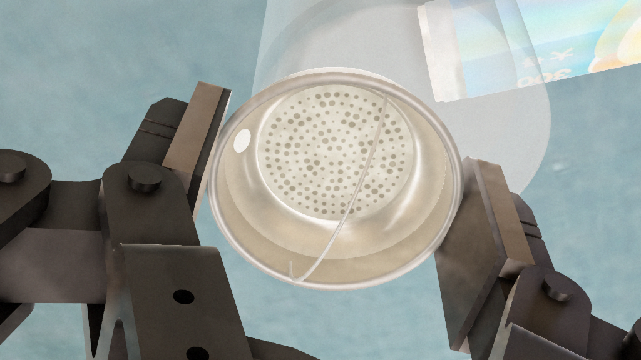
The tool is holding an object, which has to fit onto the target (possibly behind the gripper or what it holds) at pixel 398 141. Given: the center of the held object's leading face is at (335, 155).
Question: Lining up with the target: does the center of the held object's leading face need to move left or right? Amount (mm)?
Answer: right, 13.8 mm
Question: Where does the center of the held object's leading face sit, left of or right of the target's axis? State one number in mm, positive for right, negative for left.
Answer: -13.8
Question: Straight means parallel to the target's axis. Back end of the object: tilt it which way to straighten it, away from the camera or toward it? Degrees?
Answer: Away from the camera, 8°
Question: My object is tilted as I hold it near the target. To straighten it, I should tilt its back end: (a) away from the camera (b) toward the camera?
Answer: a
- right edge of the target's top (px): (551, 135)
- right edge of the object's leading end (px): (425, 151)
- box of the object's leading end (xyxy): [245, 72, 425, 229]
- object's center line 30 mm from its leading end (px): (333, 235)
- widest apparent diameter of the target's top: 304 px
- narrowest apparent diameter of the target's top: 241 px
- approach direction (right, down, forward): [0.03, -0.64, 0.77]
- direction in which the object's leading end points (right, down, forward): [0.03, -0.52, 0.85]
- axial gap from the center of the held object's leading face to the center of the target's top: 4.7 mm
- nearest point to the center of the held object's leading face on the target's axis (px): (399, 154)
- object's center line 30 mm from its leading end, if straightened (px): (333, 254)
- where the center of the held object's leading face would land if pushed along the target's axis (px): (335, 142)
